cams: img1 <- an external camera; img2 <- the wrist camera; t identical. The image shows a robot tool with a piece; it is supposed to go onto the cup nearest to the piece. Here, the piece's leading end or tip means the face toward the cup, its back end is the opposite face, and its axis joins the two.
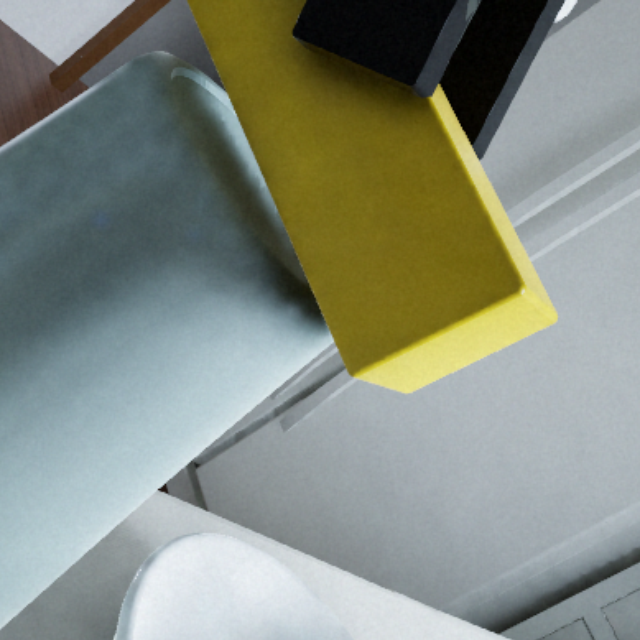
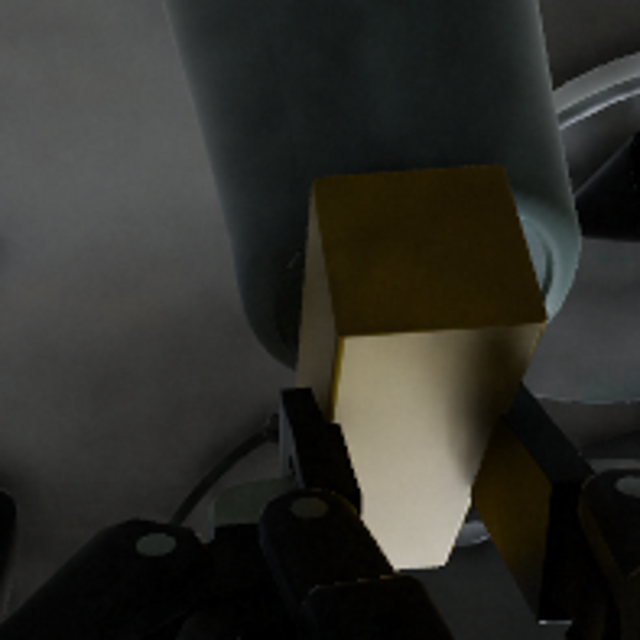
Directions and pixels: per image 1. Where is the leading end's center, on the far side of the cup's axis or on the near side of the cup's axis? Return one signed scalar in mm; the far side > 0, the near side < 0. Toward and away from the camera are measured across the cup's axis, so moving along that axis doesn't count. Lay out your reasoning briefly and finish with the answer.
Image 1: leading end at (278, 161), cup at (257, 185)
Image 2: leading end at (376, 334), cup at (411, 294)
Let g be the gap along the axis, d the offset away from image 1's camera, and s the offset downward in image 1
s ≈ -1.0 mm
In image 1 it looks 5.0 mm out along the axis: 0.97 g + 0.23 d = 5.0
In image 2 it looks -7.0 mm across the axis (right is positive): 0.97 d + 0.22 s = -7.0
Solving: g = 6.8 mm, d = -7.0 mm
So: -7.0
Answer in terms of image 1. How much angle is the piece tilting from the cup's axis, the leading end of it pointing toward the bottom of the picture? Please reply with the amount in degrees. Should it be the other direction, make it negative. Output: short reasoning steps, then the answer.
Leading end at (278, 161)
20 mm back along its center line: (387, 96)
If it were straight, that would be at (380, 85)
The difference has a component of 13.1 px toward the bottom of the picture
At about 6.45 px/mm, that's 13.1 / 6.45 = 2.0 mm
Its back end leans asin(2.0 / 20) = 6° that way, so its leading end points toward the top of the picture
So: -6
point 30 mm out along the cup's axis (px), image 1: (404, 75)
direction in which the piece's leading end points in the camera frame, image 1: [-0.82, 0.45, 0.36]
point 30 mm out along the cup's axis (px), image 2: (441, 437)
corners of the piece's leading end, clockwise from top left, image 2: (311, 174), (505, 159), (421, 443), (289, 454)
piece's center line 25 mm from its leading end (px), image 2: (401, 465)
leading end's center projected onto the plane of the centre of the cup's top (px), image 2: (371, 305)
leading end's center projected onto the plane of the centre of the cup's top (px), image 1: (246, 186)
